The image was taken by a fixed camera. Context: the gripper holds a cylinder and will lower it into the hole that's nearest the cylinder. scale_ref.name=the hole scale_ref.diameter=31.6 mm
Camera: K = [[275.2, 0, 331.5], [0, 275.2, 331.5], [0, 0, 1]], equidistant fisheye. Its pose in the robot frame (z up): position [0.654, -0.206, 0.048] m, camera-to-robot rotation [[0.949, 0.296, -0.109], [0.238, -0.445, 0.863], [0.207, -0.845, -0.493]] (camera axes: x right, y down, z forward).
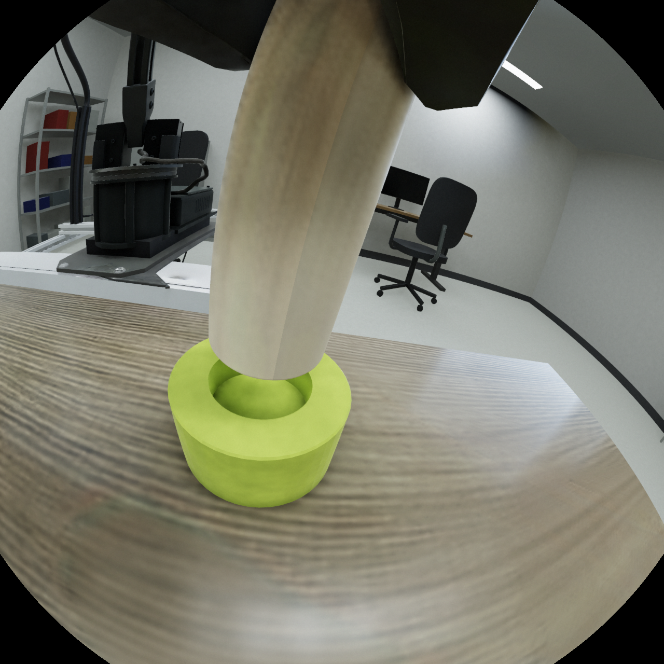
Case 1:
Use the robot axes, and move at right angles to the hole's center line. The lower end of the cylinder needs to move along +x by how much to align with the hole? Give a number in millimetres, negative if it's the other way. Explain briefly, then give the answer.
Move right ≈ -0.9 mm, along [0.92, 0.39, 0.00]
Move farther from the camera ≈ 4.4 mm, along [-0.39, 0.92, 0.00]
x: -0.9 × 0.92 + 4.4 × -0.39 = -2.5 mm
Final answer: -2.5
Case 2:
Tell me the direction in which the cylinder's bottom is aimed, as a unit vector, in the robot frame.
[-0.09, 0.07, -0.99]
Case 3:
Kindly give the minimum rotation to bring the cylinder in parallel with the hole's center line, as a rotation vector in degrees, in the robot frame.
[-4, -5, 0]
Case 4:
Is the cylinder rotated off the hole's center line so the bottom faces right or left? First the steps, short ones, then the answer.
Bottom at (267, 337)
50 mm back along its center line: (319, 121)
If it were straight, that would be at (302, 122)
The difference has a component of 15.7 px right
At about 5.32 px/mm, that's 15.7 / 5.32 = 3.0 mm
Its rear end leans asin(3.0 / 50) = 3° that way, so its bottom points left
Final answer: left
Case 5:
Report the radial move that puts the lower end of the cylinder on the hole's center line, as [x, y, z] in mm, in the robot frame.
[-2.5, 3.7, 0.0]
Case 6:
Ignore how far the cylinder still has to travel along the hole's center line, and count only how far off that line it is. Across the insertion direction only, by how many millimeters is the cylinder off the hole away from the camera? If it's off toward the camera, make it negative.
-4.4 mm
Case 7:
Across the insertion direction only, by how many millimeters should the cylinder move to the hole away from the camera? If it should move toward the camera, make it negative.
+4.4 mm
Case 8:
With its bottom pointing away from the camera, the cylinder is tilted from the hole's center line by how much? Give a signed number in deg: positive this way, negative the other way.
6
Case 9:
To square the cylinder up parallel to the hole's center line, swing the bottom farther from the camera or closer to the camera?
closer
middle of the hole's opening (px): (260, 378)
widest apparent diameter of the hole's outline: 105 px
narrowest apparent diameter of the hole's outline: 71 px
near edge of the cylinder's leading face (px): (263, 381)
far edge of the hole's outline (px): (263, 348)
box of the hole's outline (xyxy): [208, 348, 312, 419]
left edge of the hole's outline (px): (208, 373)
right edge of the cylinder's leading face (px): (323, 345)
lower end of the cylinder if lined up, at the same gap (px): (264, 328)
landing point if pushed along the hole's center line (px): (262, 389)
